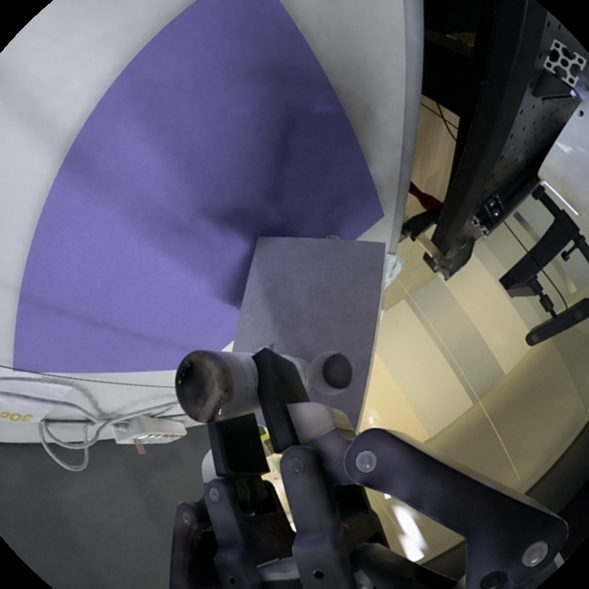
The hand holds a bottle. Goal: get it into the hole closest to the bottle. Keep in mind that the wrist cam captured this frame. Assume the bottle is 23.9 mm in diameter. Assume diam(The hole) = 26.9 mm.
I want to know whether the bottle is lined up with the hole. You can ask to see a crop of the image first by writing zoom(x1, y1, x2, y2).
zoom(150, 260, 370, 480)
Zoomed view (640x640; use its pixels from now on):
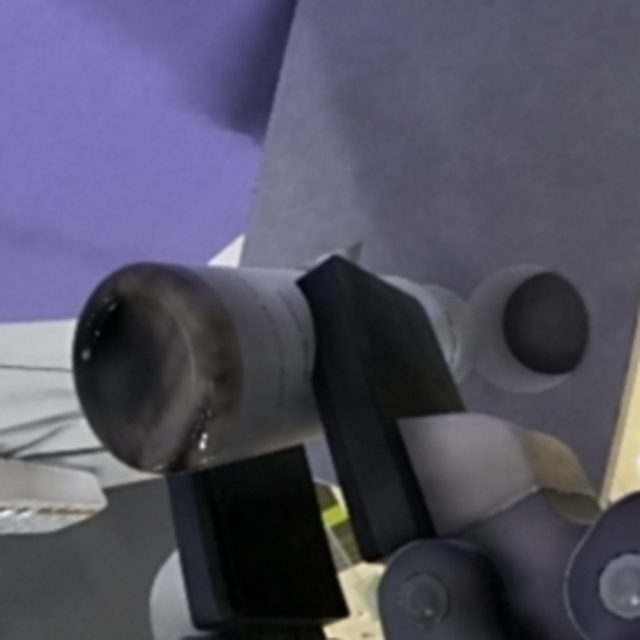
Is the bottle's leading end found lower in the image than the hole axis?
yes
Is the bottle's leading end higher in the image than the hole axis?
no
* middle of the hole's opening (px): [524, 328]
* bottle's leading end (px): [429, 339]
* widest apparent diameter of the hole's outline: 129 px
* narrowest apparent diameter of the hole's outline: 127 px
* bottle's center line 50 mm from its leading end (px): [281, 357]
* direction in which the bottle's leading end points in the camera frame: [0.41, 0.23, 0.88]
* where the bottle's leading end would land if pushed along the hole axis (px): [453, 335]
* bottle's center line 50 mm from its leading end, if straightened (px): [308, 353]
